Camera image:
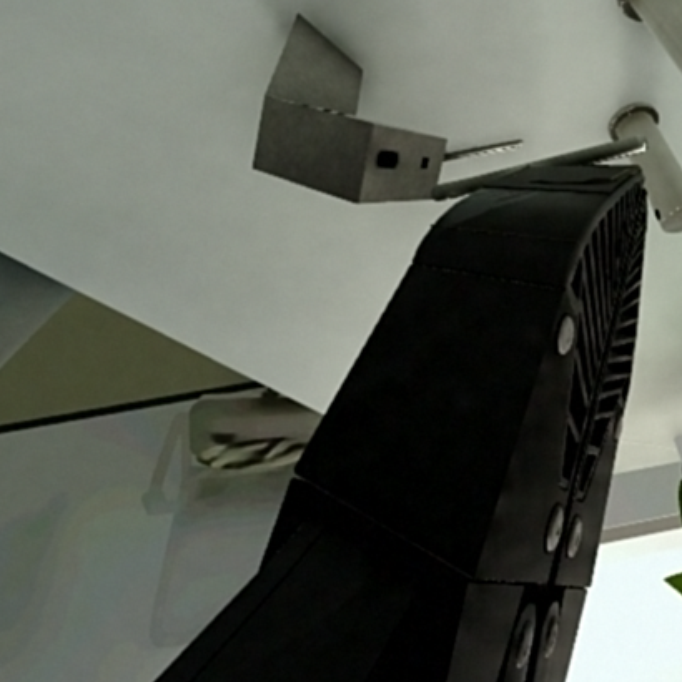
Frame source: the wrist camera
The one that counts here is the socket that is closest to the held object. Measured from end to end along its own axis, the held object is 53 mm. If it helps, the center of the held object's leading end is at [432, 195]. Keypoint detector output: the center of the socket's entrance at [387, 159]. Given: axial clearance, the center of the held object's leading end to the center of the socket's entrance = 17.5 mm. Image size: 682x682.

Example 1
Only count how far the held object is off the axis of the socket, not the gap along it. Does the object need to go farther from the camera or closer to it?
Farther from the camera, by 2 mm.
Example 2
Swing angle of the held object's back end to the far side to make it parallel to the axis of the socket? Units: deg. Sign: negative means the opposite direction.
-1
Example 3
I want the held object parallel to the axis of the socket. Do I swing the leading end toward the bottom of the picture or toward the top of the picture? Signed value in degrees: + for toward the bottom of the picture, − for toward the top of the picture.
-28
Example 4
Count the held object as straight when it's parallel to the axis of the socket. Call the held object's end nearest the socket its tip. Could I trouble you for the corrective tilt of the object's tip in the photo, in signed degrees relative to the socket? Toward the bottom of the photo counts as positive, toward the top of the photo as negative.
-28°
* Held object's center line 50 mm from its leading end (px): [631, 146]
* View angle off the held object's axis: 64°
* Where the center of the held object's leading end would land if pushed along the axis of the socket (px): [378, 178]
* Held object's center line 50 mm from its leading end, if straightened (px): [628, 254]
